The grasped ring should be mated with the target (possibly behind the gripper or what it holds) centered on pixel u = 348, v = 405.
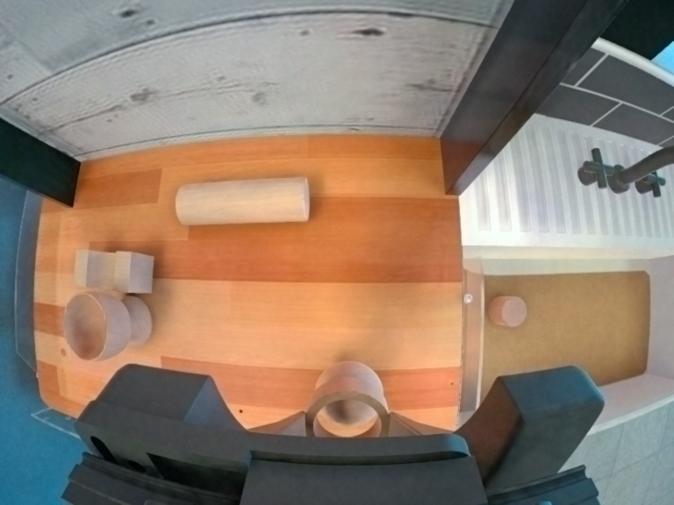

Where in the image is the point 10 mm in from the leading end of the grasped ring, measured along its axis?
x=347, y=422
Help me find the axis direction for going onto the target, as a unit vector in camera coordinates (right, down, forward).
[0.03, 0.12, 0.99]
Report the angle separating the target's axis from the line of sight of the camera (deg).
20.1
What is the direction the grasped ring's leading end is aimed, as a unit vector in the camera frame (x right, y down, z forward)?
[0.03, -0.05, 1.00]
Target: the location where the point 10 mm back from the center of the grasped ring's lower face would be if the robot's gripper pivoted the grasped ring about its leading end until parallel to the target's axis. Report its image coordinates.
x=347, y=419
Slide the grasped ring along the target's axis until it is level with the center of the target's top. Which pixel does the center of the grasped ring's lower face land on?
x=347, y=406
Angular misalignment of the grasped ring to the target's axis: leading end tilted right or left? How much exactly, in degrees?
0.1° left
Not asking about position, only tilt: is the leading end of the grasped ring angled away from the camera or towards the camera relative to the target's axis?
Towards
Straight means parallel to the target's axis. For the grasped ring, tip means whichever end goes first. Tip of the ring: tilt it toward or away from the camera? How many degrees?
Away, 9.6°
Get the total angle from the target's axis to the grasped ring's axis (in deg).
9.6
